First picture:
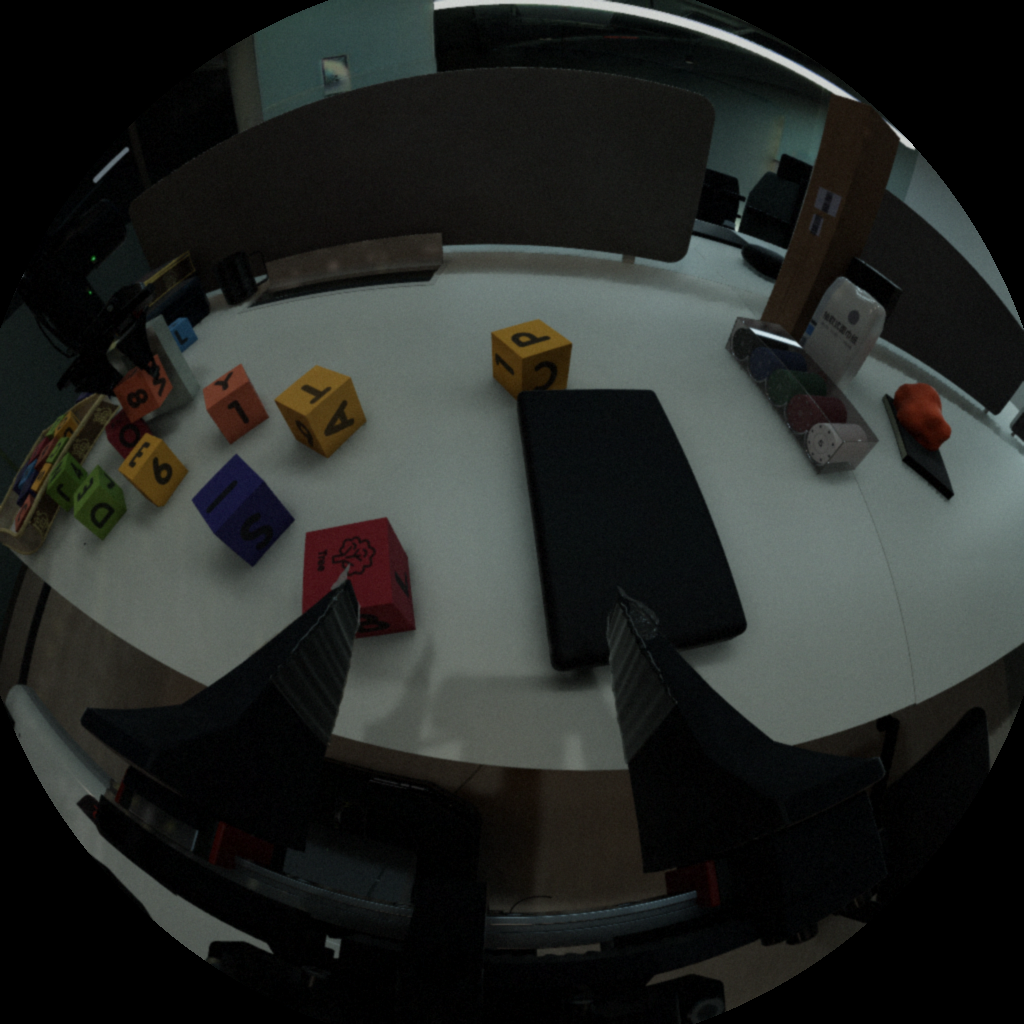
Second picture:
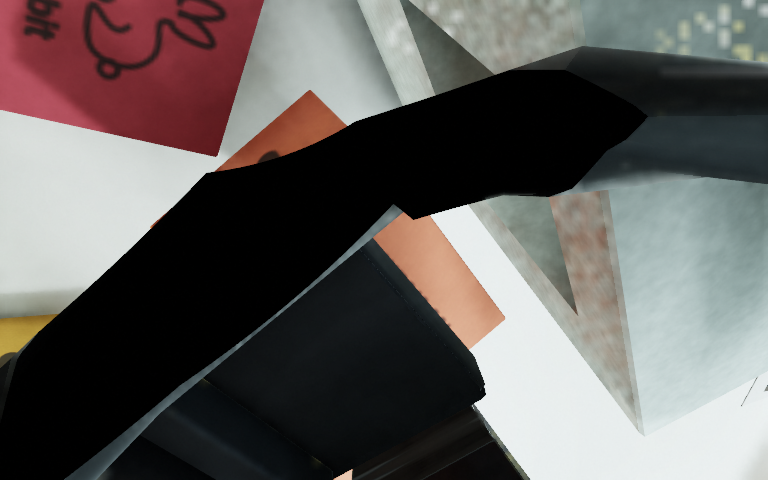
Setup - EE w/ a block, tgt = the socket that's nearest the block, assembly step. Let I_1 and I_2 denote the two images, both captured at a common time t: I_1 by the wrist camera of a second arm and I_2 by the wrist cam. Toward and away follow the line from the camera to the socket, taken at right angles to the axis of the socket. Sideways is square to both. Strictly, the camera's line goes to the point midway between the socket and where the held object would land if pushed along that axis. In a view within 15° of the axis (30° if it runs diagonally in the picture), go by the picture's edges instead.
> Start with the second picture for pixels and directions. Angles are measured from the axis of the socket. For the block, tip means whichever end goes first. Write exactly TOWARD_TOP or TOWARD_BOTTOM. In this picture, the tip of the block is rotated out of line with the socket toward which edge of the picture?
TOWARD_TOP
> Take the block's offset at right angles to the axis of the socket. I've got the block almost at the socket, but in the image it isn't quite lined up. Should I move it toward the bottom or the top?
top
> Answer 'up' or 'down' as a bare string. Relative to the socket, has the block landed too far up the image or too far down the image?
down
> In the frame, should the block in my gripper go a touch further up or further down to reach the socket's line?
up
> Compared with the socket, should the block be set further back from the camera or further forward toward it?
Further forward
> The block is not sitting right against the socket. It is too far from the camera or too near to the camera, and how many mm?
Too far from the camera, by 24 mm.
